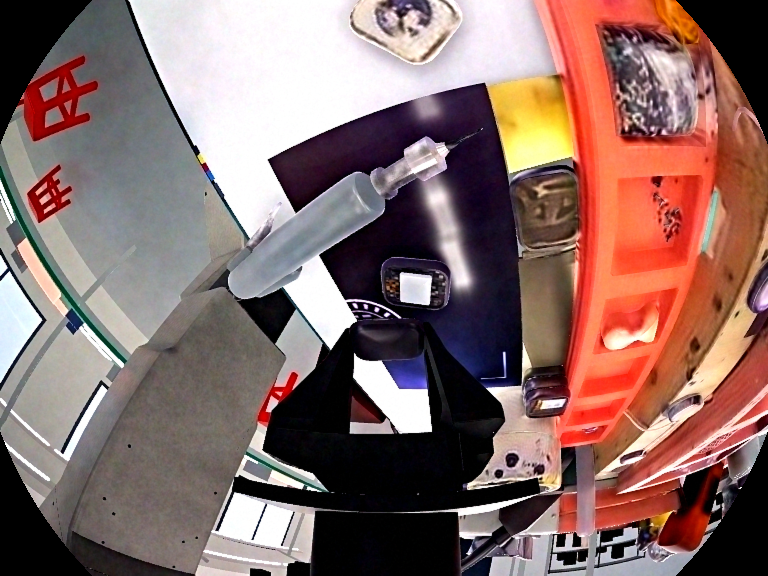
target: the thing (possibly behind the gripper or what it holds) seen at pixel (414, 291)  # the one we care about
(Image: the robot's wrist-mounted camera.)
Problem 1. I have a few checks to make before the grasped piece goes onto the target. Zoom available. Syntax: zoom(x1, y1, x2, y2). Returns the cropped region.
zoom(320, 240, 460, 380)
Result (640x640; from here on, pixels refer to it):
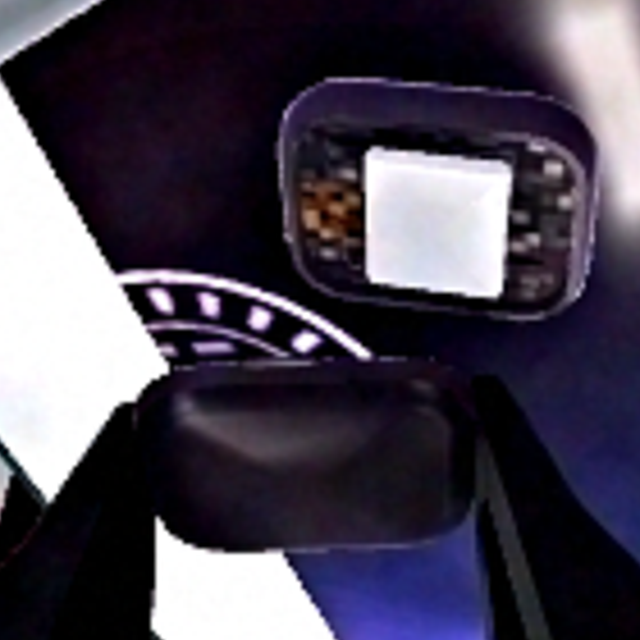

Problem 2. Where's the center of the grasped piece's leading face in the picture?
(309, 453)

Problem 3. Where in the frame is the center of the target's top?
(434, 234)

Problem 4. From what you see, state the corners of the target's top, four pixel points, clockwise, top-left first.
(361, 158), (510, 175), (501, 303), (365, 286)

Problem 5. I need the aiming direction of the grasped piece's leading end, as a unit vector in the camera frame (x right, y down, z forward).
[0.01, -0.65, 0.76]

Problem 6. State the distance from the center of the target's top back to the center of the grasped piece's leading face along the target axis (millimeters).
35.4 mm

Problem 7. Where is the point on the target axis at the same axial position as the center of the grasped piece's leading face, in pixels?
(386, 428)

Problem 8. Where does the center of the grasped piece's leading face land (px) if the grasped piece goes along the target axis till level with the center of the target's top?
(365, 263)

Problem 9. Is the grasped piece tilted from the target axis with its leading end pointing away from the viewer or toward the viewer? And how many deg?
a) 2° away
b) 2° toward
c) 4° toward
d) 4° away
d

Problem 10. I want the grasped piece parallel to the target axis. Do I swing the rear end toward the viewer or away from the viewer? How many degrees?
Away, 4°

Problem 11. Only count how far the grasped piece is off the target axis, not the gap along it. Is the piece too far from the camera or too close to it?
Too far from the camera, by 9.2 mm.

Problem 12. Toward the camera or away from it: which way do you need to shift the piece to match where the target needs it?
Toward

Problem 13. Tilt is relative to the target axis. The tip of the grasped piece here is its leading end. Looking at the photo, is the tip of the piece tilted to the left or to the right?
To the left.

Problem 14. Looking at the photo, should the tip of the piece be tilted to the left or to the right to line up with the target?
To the right.
